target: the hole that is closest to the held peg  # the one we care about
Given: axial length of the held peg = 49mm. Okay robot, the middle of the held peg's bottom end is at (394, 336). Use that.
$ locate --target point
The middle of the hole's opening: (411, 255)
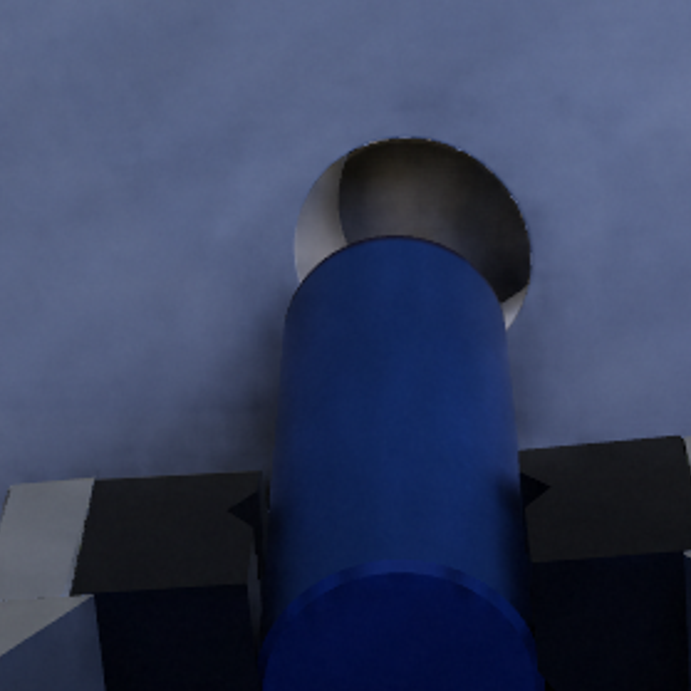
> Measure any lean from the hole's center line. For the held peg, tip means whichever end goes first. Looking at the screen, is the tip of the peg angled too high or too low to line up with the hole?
Too high

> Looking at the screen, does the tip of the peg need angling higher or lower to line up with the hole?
Lower

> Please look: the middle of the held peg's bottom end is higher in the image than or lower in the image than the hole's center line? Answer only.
Lower

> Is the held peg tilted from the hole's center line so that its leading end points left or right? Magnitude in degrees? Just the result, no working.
Left, 12°

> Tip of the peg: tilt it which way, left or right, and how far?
12° to the right
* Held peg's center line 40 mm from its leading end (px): (398, 611)
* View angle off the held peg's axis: 23°
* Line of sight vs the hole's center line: 20°
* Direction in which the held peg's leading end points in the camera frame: [-0.03, -0.32, 0.95]
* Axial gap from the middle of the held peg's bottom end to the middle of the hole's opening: 0.0055 m
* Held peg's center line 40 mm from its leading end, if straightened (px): (248, 549)
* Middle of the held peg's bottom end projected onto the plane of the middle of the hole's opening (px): (410, 313)
